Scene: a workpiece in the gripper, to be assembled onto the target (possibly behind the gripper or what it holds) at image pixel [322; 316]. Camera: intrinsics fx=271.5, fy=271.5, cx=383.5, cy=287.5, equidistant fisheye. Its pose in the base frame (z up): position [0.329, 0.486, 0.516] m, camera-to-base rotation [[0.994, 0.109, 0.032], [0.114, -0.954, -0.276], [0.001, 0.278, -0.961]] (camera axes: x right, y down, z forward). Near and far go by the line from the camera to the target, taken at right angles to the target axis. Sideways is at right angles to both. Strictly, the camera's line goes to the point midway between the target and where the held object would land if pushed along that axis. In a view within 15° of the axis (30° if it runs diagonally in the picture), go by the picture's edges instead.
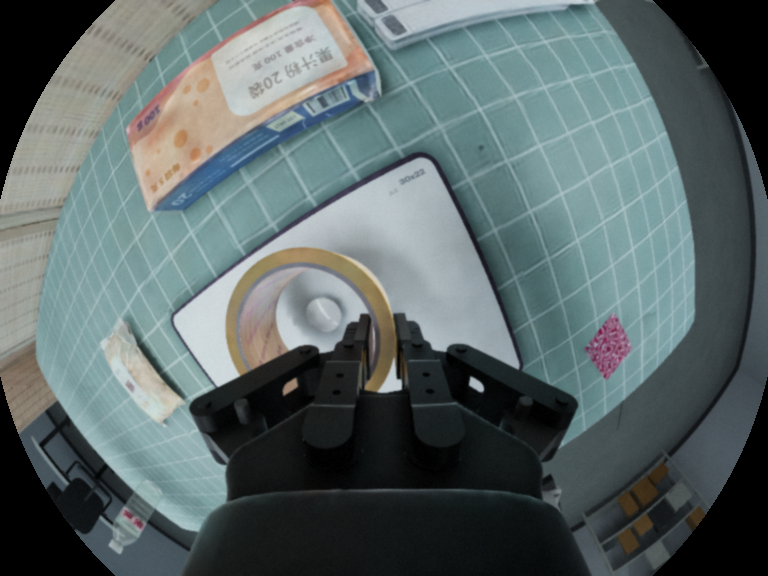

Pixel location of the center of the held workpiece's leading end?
(324, 319)

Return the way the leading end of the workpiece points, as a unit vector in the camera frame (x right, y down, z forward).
[-0.01, -0.08, 1.00]

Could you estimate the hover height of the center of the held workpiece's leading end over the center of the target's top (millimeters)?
18

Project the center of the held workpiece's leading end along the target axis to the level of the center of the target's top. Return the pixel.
(329, 310)

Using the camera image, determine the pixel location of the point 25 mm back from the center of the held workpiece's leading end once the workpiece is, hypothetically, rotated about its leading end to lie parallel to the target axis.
(316, 334)

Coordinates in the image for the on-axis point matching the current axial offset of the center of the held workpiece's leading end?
(317, 326)

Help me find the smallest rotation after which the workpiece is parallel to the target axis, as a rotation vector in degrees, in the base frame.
[11, 1, 0]

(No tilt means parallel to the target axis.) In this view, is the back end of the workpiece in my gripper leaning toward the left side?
Yes

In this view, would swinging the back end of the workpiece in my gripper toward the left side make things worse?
Yes

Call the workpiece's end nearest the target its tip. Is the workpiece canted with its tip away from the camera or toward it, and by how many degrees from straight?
Tip away from the camera, 10°

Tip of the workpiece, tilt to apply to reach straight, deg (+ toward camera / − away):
10°

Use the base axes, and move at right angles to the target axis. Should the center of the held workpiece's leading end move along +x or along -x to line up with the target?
-x

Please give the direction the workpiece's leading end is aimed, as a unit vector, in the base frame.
[0.02, -0.20, -0.98]

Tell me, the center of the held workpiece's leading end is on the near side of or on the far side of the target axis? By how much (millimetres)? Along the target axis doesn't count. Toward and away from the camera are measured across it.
8 mm to the near side

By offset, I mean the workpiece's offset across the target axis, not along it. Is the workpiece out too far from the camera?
No

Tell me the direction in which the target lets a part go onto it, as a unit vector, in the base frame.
[0.00, 0.00, -1.00]

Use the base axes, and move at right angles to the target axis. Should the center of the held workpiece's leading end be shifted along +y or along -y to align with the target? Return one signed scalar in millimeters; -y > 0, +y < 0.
6
